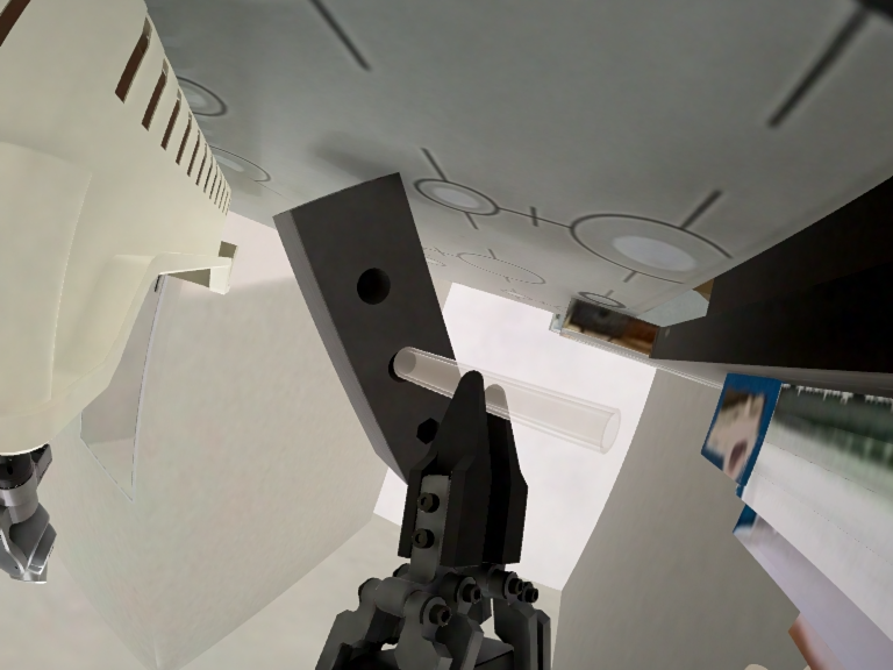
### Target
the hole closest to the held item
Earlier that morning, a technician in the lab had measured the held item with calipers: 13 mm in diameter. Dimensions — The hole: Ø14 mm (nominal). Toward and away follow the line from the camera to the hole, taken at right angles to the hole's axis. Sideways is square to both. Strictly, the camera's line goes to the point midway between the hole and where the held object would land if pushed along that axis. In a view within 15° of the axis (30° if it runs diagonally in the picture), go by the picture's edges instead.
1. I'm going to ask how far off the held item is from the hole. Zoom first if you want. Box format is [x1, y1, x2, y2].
[360, 290, 480, 410]
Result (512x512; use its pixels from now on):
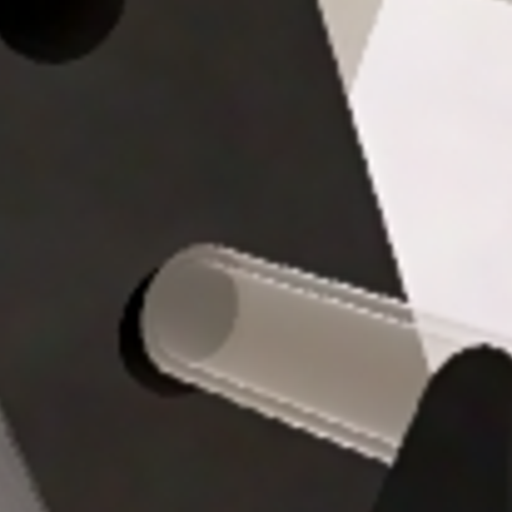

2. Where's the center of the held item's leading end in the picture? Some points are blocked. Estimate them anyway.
(197, 312)

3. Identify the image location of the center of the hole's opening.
(182, 327)

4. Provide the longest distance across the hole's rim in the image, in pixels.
146 px

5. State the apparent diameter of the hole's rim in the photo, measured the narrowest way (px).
118 px

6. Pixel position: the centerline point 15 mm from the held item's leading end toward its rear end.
(300, 348)

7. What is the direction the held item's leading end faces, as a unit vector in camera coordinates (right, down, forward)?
[-0.68, -0.16, 0.72]

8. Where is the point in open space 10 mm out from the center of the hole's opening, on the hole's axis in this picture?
(235, 358)

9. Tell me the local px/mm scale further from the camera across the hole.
8.6

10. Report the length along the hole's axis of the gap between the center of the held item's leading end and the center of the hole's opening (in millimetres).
2.0 mm

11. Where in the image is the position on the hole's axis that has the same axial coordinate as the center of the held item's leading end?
(192, 333)

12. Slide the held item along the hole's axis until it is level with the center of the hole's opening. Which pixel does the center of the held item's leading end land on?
(187, 306)

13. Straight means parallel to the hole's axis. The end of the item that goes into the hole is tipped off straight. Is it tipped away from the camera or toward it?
toward

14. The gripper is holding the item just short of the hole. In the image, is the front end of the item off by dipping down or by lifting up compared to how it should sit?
down

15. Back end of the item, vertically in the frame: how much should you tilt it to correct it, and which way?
6°, down

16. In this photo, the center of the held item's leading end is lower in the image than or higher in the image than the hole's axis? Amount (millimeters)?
Higher, 2.0 mm

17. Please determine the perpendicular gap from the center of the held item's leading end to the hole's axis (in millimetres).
2.1 mm
